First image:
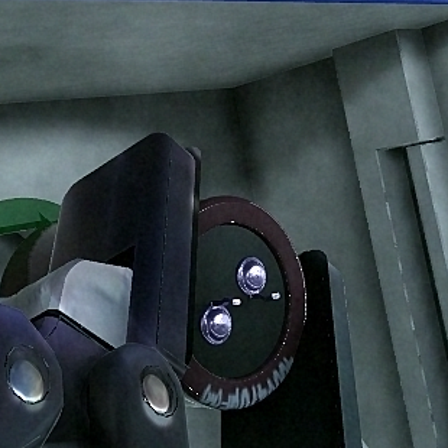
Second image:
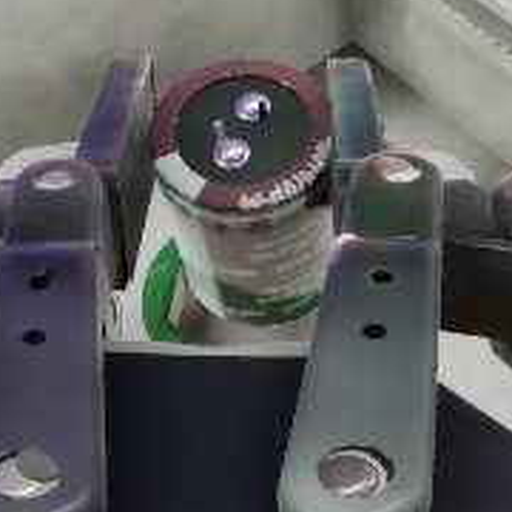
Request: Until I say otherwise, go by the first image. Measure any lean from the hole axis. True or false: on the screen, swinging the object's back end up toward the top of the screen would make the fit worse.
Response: False

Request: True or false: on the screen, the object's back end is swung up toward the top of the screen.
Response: False

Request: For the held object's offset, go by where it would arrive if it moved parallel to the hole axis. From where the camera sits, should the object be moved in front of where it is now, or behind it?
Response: in front

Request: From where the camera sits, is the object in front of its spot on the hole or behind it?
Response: behind

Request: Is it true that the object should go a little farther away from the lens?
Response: No

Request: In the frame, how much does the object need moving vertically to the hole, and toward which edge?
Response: 2.0 mm, toward the bottom edge

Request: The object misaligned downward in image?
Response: No
